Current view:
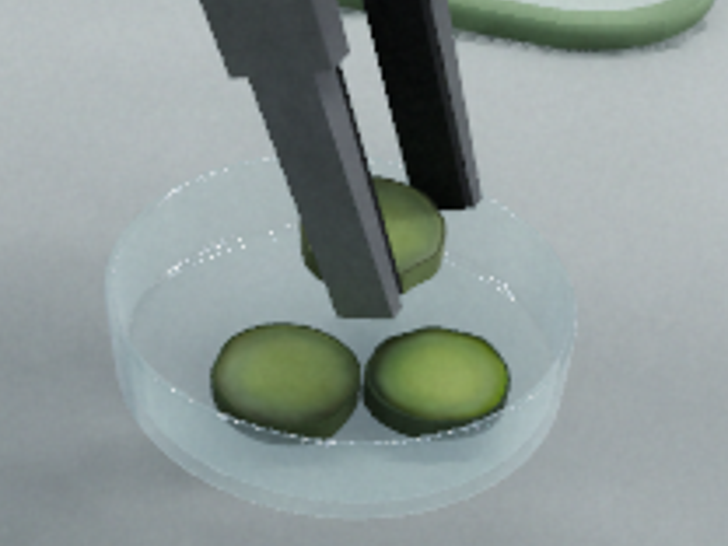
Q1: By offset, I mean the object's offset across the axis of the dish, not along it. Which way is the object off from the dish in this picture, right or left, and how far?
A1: Right, 6 mm
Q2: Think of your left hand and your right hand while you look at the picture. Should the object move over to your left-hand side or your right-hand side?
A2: It should move over to the left-hand side.
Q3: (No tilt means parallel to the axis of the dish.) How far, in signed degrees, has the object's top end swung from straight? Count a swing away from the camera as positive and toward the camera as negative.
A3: -4°
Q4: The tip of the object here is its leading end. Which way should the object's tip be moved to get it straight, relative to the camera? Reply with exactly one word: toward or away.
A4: toward
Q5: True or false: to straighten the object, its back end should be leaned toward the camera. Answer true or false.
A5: false
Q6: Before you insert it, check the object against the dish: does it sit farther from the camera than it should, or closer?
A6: Farther
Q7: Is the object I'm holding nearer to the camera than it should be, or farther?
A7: It's farther than it should be.
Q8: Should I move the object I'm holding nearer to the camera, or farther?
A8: I should move it nearer.
